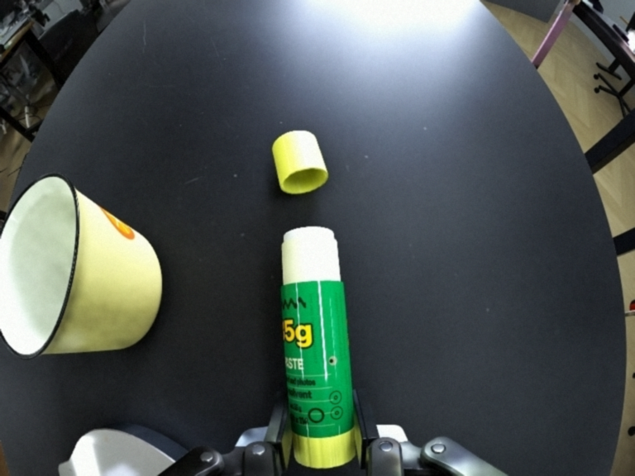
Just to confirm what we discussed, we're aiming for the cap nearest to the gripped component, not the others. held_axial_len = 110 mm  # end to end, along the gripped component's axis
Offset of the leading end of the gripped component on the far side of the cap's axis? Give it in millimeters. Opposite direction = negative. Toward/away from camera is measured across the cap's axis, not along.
-19

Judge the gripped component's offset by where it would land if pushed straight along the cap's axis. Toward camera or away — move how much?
19 mm away from the camera.

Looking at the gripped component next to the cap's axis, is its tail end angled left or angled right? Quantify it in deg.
Left, 10°

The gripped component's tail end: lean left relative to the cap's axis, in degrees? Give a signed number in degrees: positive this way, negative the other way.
10

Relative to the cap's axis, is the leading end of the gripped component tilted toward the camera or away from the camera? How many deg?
0°

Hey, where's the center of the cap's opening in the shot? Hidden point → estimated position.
(304, 181)

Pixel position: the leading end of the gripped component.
(308, 234)

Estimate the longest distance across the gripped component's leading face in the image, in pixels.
50 px

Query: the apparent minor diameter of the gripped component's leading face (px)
16 px

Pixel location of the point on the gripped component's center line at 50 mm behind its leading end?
(315, 337)

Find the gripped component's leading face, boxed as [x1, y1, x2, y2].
[283, 226, 333, 242]

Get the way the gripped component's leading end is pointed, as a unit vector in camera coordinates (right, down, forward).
[-0.07, -0.95, 0.29]

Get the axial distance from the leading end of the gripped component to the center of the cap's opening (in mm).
40 mm

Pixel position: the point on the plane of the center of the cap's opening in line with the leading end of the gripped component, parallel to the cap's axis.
(291, 167)
